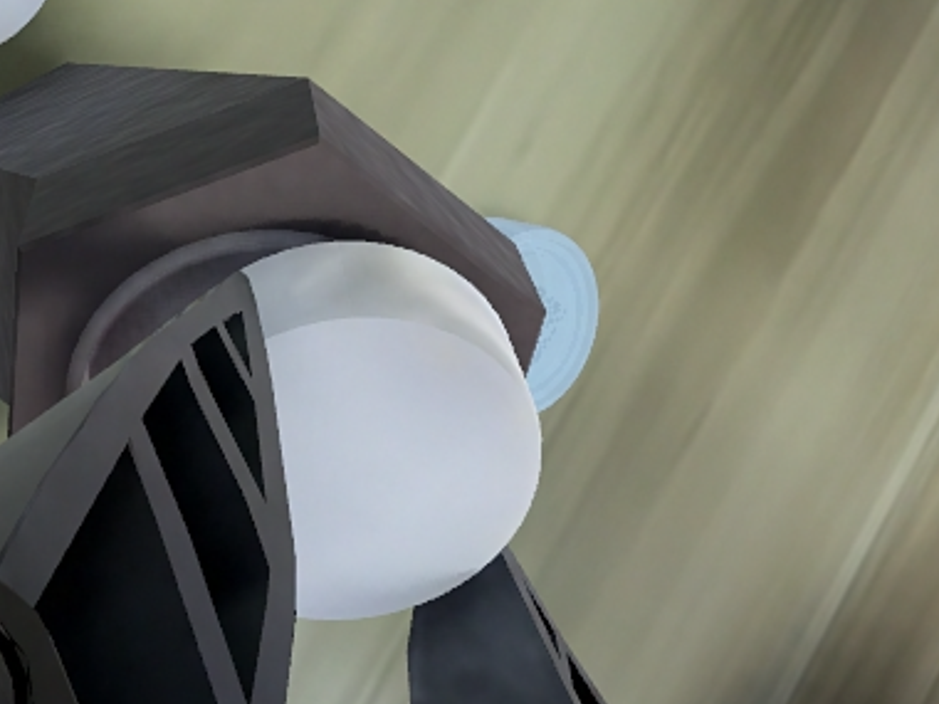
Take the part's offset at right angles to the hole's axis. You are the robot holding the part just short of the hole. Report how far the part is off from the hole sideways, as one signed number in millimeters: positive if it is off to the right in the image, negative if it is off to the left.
+6.5 mm
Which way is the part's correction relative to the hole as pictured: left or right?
Left
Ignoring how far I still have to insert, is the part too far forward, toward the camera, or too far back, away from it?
It's too far forward.
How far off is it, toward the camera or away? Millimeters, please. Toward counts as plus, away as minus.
+3.5 mm
